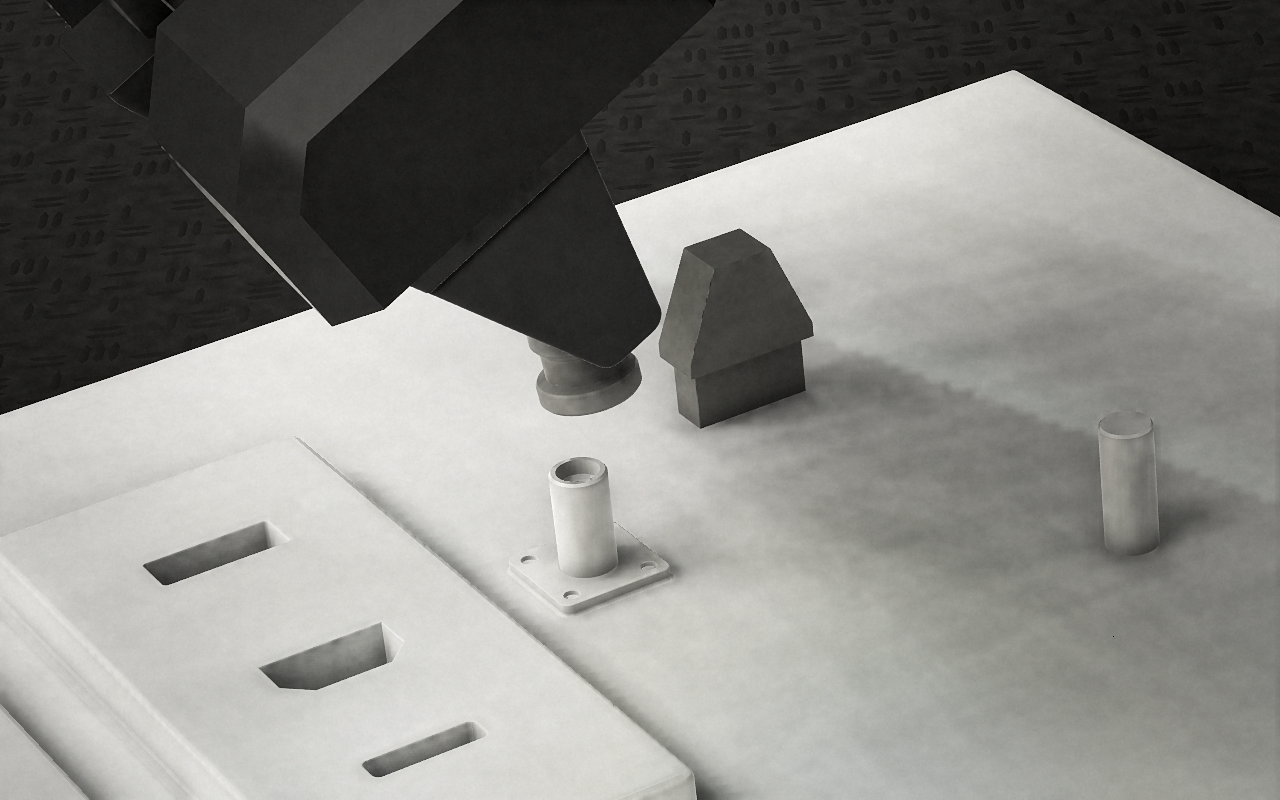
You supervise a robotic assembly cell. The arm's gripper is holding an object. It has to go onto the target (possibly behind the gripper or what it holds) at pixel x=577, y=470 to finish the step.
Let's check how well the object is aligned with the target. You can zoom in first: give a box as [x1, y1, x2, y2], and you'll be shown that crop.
[490, 340, 680, 530]
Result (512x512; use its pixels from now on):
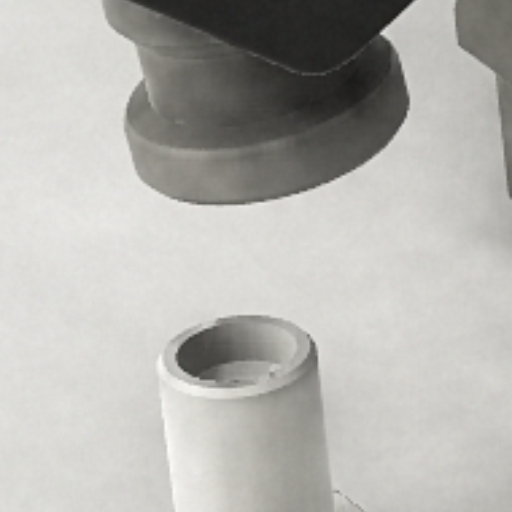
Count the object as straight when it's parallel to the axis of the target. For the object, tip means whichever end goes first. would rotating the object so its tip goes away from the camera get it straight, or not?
yes
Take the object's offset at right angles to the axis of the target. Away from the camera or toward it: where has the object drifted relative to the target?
Away from it
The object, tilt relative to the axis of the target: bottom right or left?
Right
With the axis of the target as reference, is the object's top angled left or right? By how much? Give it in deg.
7° left
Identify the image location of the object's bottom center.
(273, 139)
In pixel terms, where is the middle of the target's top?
(236, 351)
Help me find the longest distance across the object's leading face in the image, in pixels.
284
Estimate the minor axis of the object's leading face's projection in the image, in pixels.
124
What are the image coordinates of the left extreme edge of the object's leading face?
(135, 172)
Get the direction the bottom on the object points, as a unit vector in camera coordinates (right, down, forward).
[0.23, 0.87, 0.44]
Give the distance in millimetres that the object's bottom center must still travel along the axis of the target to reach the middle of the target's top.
11.4 mm
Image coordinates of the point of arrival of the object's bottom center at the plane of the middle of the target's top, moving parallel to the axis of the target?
(296, 334)
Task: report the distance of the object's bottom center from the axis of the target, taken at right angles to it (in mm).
3.4
